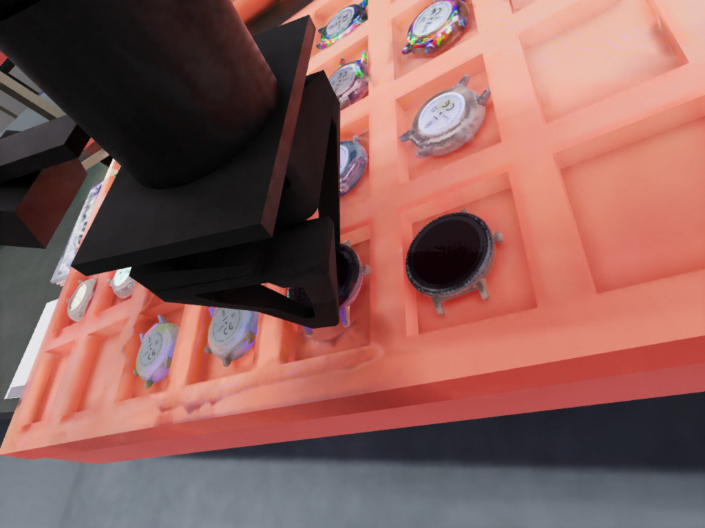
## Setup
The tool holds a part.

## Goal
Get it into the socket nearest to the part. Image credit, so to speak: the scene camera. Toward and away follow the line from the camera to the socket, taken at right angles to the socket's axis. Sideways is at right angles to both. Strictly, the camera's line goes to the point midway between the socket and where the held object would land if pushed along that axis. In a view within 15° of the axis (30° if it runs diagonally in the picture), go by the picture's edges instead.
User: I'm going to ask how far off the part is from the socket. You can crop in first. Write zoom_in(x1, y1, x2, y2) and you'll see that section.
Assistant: zoom_in(200, 120, 500, 420)
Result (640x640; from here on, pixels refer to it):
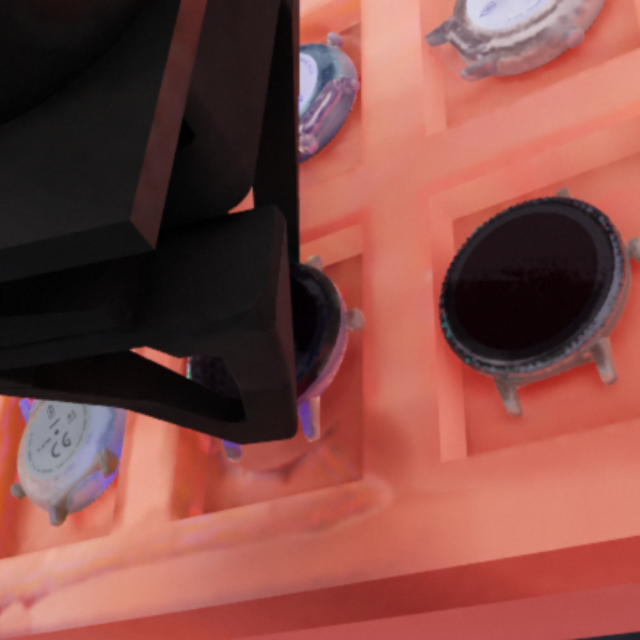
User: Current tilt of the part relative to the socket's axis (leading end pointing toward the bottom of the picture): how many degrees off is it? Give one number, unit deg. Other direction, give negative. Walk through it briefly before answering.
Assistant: Leading end at (283, 359)
10 mm back along its center line: (259, 339)
If it were straight, that would be at (256, 342)
The difference has a component of 4.0 px toward the top of the picture
At about 4.34 px/mm, that's 4.0 / 4.34 = 0.9 mm
Its tail end leans asin(0.9 / 10) = 5° that way, so its leading end points toward the bottom of the picture
Answer: 5
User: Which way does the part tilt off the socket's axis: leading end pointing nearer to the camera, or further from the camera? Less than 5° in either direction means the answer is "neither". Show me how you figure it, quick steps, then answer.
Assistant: If it were straight, the part would be seen about 46° from end-on
It's seen about 46° from end-on
Its tail end leans 46 - 46 = 0°
Answer: neither
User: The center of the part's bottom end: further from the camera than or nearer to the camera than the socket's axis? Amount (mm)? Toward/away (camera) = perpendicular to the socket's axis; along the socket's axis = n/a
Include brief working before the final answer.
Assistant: Leading end at (283, 359), socket at (268, 370)
Gap along the axis ≈ 3.2 mm
Pushed straight in, it lands at (291, 364)
Its miss has a component of 16.1 px nearer to the camera
Scale that way ≈ 2.85 px/mm
Offset = 16.1 / 2.85 = 5.6 mm
Answer: nearer, 5.6 mm
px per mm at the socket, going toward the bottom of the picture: 4.1
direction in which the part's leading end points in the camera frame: [0.52, 0.50, 0.69]
